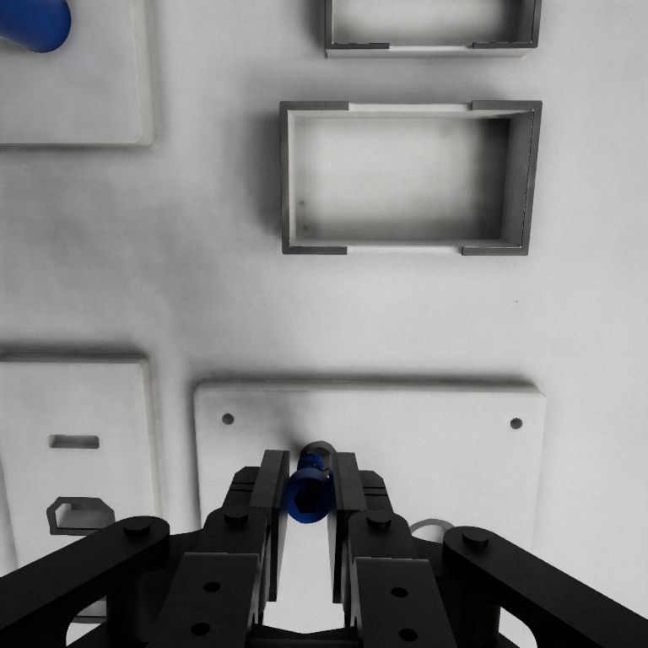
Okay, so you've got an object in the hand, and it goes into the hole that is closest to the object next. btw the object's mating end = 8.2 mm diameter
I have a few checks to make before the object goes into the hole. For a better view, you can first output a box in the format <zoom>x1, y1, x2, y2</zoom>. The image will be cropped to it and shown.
<zoom>250, 420, 360, 530</zoom>
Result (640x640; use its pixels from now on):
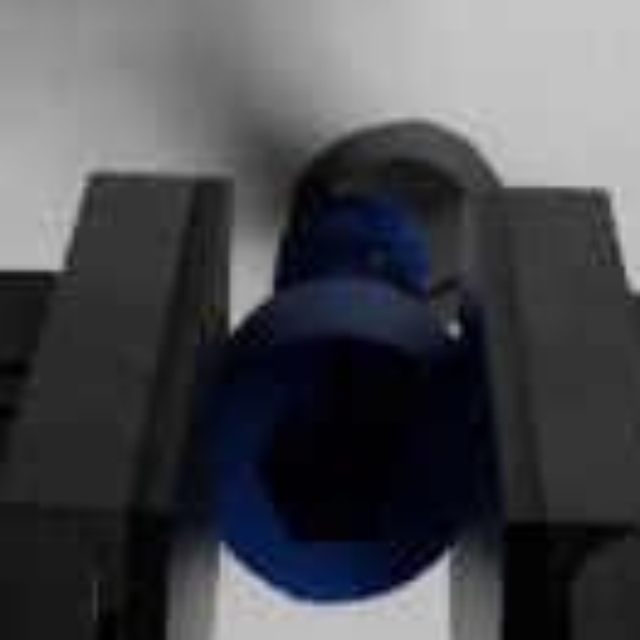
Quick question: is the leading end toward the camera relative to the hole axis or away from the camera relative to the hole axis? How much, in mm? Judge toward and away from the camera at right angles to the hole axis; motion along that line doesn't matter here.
away, 0.4 mm
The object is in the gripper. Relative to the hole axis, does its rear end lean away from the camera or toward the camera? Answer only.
toward
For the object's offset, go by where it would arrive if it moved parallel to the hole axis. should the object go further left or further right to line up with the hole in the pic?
further right
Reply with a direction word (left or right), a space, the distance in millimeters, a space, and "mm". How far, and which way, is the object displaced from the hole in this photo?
left 2.5 mm
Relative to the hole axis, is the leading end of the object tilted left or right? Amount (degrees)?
left, 1 degree
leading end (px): [352, 262]
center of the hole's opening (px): [401, 230]
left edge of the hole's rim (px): [321, 222]
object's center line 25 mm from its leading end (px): [338, 445]
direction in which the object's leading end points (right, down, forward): [0.00, -0.09, 1.00]
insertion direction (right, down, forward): [0.03, -0.25, 0.97]
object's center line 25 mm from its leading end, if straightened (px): [323, 530]
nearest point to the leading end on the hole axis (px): [398, 260]
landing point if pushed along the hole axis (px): [355, 232]
